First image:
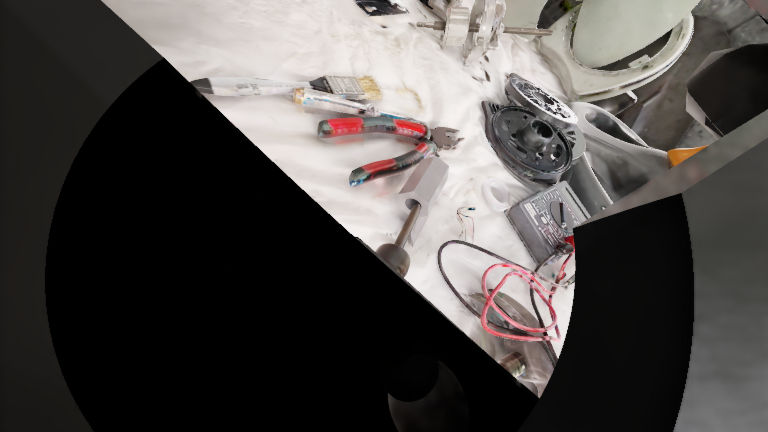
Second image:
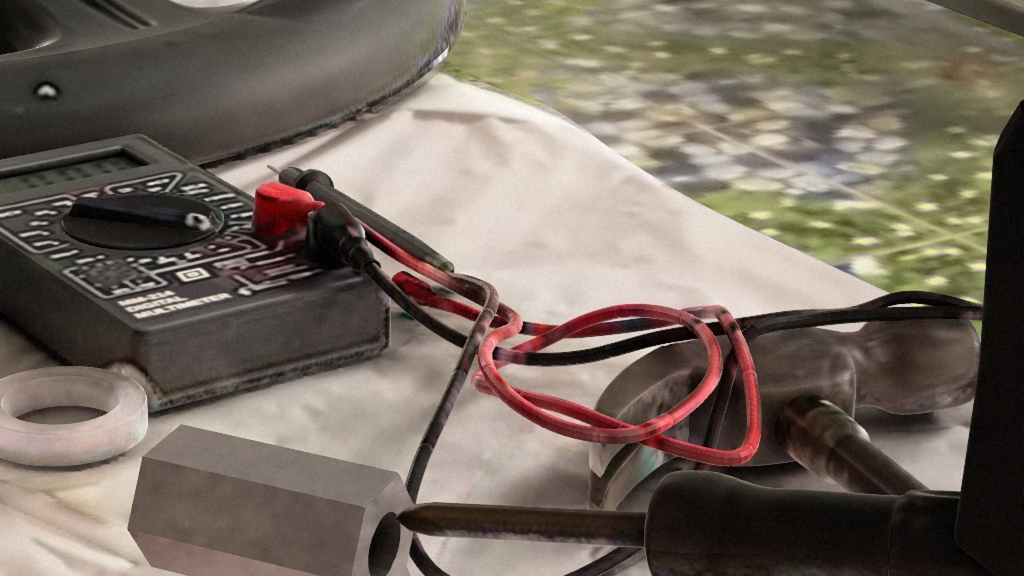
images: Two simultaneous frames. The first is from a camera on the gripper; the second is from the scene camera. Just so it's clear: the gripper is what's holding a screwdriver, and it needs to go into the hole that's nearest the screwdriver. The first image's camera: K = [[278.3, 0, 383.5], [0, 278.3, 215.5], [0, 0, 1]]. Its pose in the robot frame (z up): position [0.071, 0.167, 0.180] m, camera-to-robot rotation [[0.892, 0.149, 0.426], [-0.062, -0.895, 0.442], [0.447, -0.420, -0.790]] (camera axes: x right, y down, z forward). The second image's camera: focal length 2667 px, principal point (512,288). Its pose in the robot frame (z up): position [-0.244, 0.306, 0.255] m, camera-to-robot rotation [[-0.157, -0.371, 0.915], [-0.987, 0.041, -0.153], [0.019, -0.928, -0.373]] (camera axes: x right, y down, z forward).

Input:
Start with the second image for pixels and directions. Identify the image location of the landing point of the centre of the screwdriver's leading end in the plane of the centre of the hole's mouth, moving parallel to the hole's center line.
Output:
(389,515)
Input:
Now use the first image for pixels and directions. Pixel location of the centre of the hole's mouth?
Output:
(413,205)
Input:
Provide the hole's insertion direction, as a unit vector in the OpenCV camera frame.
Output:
[0.44, -0.66, 0.60]
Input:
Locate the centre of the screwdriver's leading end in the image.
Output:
(418,205)
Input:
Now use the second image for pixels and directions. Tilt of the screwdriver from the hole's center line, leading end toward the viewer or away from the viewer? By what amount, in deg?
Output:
Away, 5°
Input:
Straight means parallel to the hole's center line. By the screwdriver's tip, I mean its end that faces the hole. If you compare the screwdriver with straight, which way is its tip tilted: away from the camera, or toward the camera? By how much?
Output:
Away from the camera, 5 degrees
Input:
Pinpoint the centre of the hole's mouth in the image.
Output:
(384,546)
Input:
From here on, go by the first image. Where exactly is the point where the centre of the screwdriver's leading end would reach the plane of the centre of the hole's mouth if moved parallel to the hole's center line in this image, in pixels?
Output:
(419,203)
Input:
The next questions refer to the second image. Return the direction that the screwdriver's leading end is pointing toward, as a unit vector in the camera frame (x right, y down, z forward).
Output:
[-0.89, -0.02, 0.45]
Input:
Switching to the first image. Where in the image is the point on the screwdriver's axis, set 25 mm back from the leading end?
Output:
(407,227)
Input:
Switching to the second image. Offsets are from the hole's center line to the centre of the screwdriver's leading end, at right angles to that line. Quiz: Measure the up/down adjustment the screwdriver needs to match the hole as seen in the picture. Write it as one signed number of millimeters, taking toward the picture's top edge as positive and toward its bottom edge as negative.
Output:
-5.5 mm
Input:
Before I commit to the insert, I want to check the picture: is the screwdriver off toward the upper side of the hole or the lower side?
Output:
It's off toward the upper side in the picture.
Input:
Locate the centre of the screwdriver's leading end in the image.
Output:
(397,517)
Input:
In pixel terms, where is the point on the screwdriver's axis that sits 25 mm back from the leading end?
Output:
(525,526)
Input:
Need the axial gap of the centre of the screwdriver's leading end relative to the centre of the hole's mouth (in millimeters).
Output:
1.6 mm
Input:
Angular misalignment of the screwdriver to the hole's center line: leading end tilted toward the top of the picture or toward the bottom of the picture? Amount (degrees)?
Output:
Down, 8°
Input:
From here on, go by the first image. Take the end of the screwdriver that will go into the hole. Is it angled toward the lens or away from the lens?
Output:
Away from the lens
